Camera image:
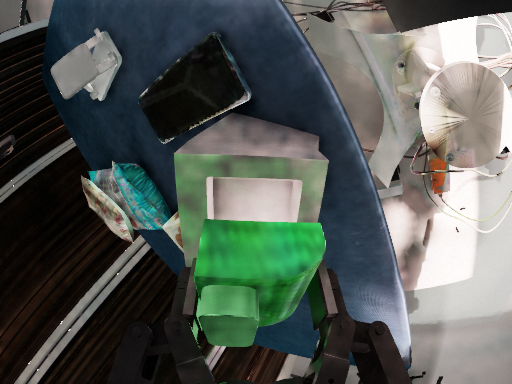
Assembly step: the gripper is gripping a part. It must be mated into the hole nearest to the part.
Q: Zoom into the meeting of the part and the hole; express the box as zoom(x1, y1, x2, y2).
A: zoom(110, 110, 340, 340)
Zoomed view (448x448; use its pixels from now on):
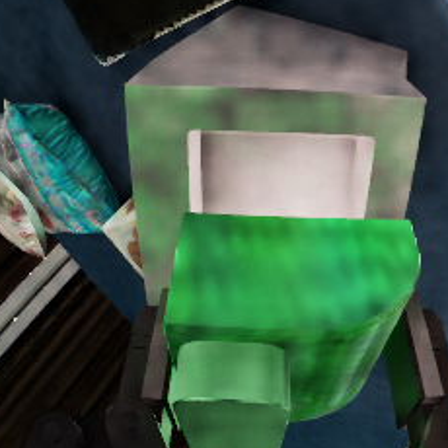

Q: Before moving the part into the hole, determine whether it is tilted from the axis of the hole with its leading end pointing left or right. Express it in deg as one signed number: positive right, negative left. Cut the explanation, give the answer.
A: 1

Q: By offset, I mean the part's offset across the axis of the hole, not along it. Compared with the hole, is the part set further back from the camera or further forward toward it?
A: Further back

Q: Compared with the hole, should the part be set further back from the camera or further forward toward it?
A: Further forward

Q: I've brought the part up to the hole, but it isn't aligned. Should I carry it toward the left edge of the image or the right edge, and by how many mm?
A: The left edge, 2.9 mm

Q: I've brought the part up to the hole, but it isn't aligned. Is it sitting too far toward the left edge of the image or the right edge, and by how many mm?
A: The right edge, 2.9 mm

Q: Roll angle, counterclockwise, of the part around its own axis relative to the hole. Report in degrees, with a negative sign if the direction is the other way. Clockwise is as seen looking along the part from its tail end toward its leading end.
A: -1

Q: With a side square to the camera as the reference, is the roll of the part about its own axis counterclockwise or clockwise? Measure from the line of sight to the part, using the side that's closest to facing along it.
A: Clockwise

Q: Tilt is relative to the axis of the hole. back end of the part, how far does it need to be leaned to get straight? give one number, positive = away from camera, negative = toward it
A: -15°

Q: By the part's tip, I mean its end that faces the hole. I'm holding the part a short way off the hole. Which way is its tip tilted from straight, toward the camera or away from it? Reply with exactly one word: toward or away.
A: toward

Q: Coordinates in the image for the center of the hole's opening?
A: (277, 221)

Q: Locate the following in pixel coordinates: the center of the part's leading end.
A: (289, 287)

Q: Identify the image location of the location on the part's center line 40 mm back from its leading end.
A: (292, 406)

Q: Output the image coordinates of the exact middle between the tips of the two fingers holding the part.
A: (289, 313)

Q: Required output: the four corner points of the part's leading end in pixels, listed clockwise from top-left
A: (182, 207), (412, 217), (362, 337), (198, 333)

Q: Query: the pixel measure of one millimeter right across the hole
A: 2.7

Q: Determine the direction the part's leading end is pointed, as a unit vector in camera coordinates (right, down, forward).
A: [-0.02, -0.63, 0.77]

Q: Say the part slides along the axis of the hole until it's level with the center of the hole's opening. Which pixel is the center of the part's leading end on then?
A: (285, 230)

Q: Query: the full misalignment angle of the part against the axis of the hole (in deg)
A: 15°
